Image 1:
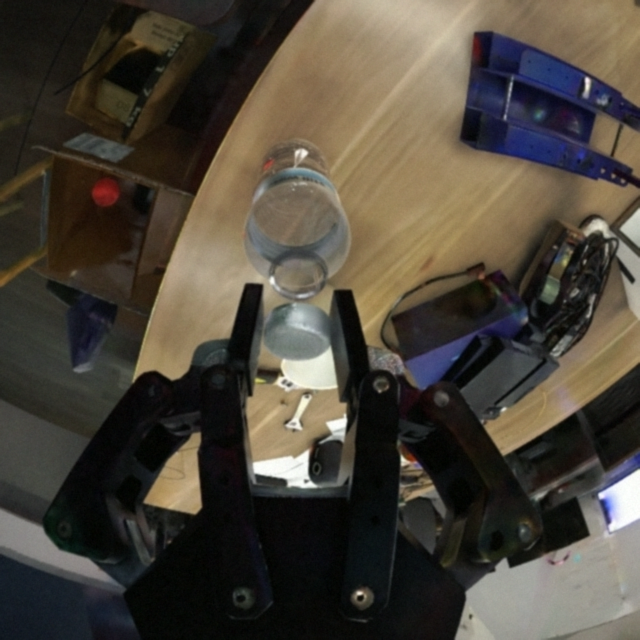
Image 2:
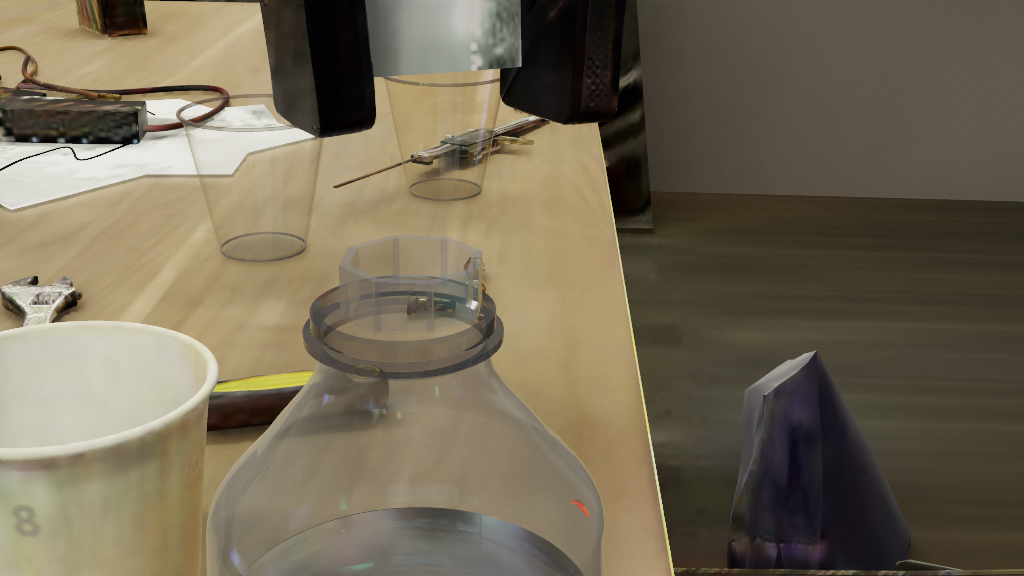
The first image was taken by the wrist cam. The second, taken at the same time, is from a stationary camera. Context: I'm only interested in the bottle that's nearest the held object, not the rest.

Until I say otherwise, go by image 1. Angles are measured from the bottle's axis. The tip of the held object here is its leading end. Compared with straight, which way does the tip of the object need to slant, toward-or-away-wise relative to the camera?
Away from the camera
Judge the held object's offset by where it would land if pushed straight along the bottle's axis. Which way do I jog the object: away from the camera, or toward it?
away
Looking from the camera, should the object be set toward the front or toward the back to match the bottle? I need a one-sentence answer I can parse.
It should be set toward the back.
